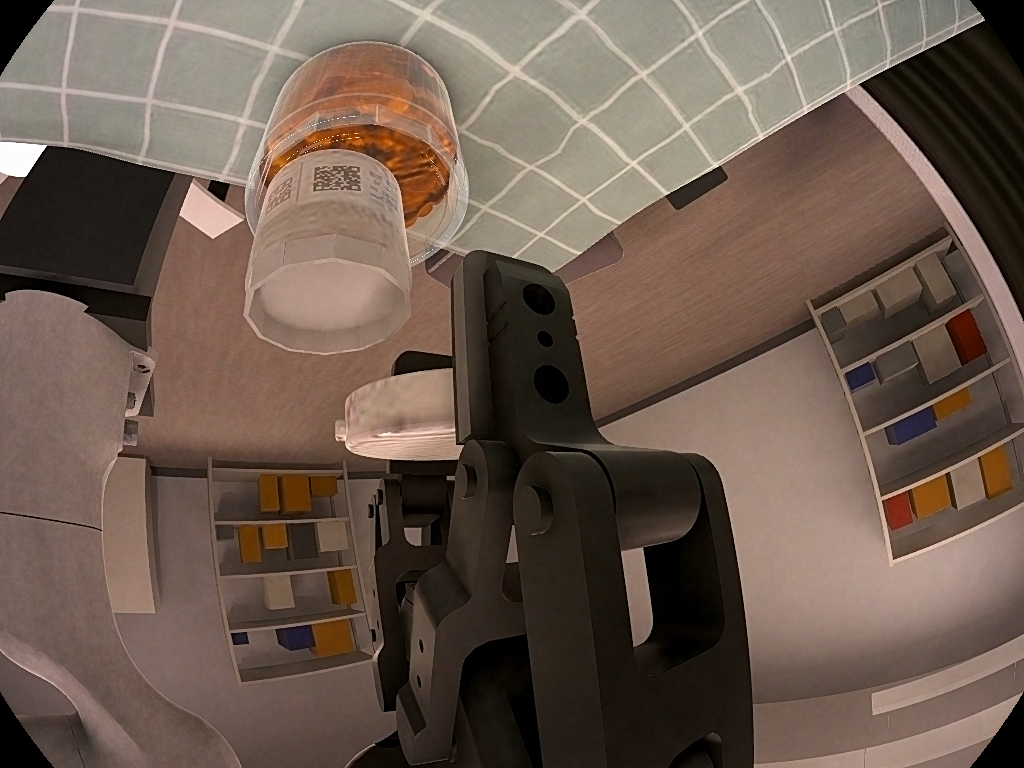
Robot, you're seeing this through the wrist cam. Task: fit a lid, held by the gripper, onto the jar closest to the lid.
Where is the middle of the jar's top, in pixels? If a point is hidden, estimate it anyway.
(328, 314)
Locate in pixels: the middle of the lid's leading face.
(458, 403)
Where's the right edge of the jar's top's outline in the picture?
(413, 306)
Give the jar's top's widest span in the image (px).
167 px
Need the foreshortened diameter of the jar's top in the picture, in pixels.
95 px
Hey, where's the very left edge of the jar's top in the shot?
(247, 324)
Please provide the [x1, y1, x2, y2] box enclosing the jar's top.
[244, 258, 411, 354]
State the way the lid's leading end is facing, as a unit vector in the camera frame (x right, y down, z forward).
[-0.09, -0.96, 0.28]
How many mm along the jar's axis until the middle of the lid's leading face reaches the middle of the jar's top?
31.8 mm
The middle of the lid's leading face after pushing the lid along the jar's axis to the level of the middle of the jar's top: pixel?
(440, 295)
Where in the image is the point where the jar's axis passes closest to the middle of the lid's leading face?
(331, 424)
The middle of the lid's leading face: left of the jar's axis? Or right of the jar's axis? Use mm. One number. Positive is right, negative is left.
31.9
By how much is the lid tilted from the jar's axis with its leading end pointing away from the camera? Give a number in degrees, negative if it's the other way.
-6
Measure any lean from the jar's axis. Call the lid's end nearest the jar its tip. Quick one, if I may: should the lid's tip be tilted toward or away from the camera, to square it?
Away
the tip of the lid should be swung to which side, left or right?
left
